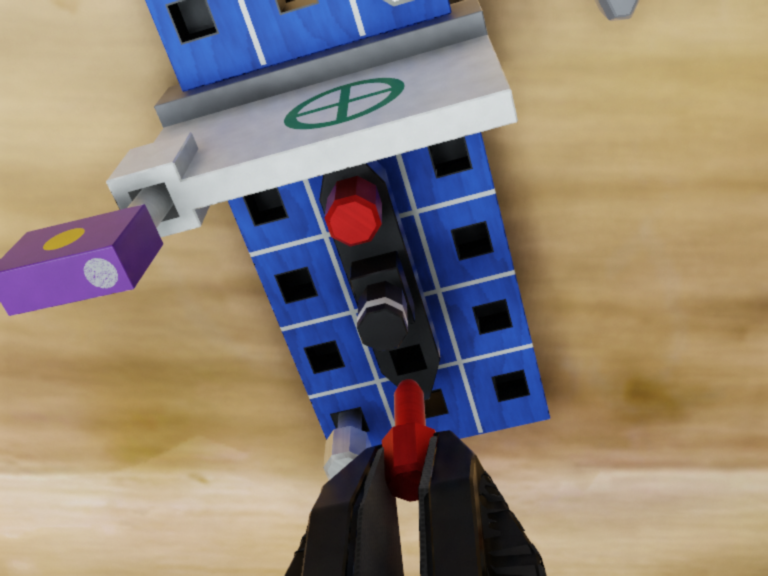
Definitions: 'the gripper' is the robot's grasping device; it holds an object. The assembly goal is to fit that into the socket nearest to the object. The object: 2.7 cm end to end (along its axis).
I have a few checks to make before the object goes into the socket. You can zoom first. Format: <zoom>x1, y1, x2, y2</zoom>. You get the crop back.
<zoom>230, 230, 520, 520</zoom>
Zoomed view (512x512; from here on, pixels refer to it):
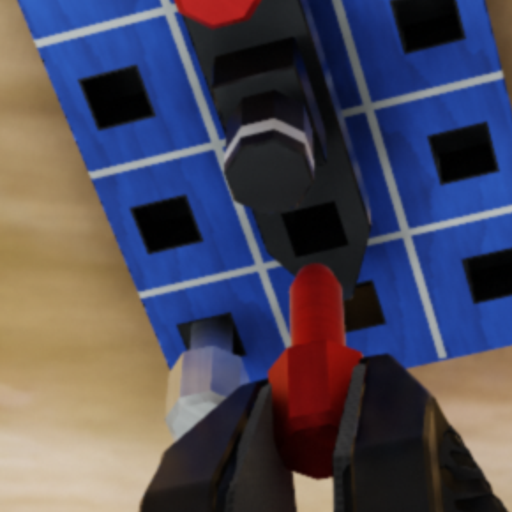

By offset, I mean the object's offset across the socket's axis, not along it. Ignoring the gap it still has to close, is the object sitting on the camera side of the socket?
Yes

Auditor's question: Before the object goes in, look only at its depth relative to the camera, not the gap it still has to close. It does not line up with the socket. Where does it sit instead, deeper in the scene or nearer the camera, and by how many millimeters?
Nearer the camera, 8.0 mm

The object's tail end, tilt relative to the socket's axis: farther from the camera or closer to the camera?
farther

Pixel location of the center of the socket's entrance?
(315, 229)

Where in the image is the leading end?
(314, 274)

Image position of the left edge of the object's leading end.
(293, 274)

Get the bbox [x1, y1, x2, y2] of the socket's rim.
[280, 200, 349, 257]

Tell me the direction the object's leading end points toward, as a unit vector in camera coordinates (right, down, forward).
[-0.01, -0.63, 0.78]

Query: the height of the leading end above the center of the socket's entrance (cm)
2.12

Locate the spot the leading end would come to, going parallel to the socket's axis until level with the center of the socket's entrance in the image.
(311, 180)

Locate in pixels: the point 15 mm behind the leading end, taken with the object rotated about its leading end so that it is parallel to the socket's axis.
(317, 352)
